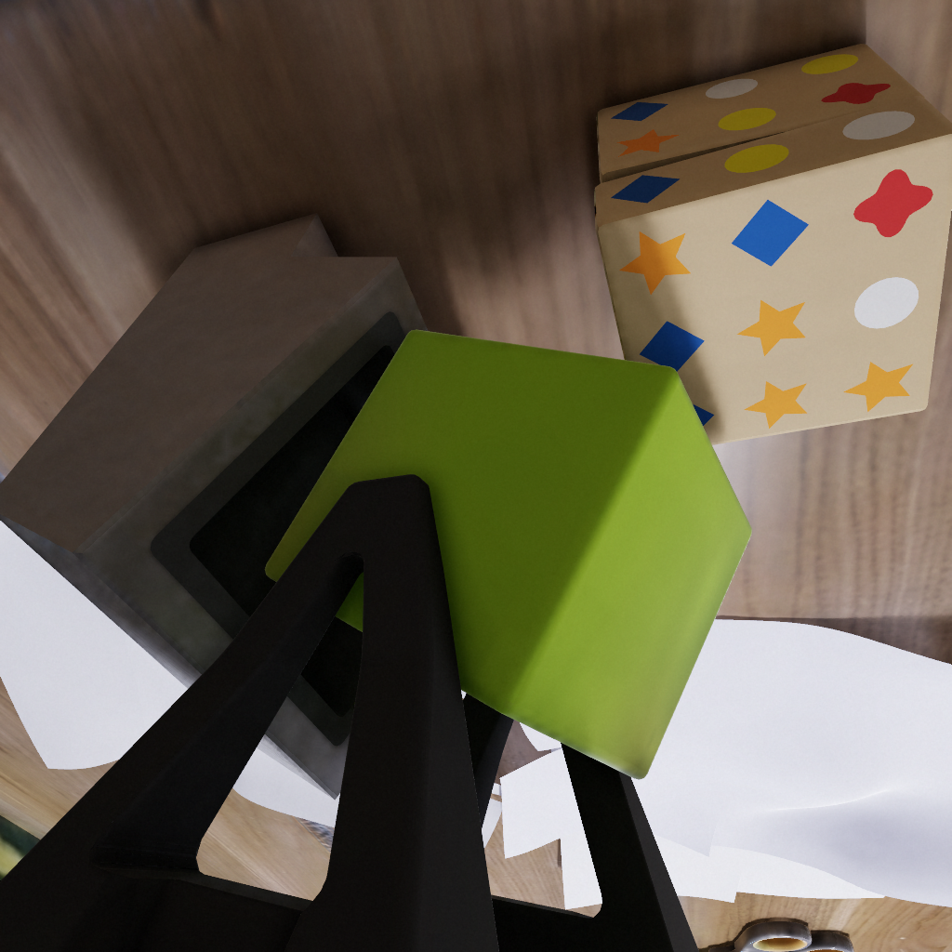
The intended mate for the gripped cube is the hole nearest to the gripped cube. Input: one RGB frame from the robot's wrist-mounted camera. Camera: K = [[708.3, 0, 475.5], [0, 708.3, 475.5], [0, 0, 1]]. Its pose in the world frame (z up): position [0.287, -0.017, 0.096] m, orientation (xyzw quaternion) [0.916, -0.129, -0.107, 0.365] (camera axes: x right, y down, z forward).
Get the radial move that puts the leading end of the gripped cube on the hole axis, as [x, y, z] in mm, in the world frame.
[-4.9, 0.0, 9.3]
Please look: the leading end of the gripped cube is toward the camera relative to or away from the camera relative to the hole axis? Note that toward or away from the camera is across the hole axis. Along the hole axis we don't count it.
Away
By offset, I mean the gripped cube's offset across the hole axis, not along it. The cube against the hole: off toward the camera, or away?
away
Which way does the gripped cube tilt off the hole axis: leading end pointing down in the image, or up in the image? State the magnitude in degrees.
4° up
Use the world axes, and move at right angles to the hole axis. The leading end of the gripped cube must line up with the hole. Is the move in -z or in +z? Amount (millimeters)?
9.3 mm +z
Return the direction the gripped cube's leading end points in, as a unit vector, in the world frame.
[-0.84, -0.01, -0.54]
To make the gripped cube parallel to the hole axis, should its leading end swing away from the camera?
No
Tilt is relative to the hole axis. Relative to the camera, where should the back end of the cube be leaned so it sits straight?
Away from the camera
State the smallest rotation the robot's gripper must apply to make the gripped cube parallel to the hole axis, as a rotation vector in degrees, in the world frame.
[0, 5, -1]
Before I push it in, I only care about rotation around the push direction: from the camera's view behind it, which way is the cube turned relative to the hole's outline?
Counterclockwise
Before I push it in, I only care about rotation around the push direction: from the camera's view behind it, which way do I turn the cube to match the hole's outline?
Clockwise
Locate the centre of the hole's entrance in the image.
(364, 536)
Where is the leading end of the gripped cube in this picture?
(420, 509)
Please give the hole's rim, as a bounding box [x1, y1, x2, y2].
[185, 341, 478, 720]
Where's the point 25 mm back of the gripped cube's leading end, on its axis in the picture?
(510, 543)
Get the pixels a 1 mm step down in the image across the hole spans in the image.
4.7
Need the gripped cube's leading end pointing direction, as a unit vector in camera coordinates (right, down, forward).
[-0.74, -0.23, 0.63]
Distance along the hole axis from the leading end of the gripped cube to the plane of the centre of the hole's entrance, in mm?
8.1 mm
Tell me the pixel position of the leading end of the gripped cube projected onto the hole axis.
(391, 545)
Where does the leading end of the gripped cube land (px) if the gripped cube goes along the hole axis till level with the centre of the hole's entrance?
(392, 501)
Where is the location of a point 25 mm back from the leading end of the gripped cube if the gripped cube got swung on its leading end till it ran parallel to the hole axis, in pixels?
(516, 536)
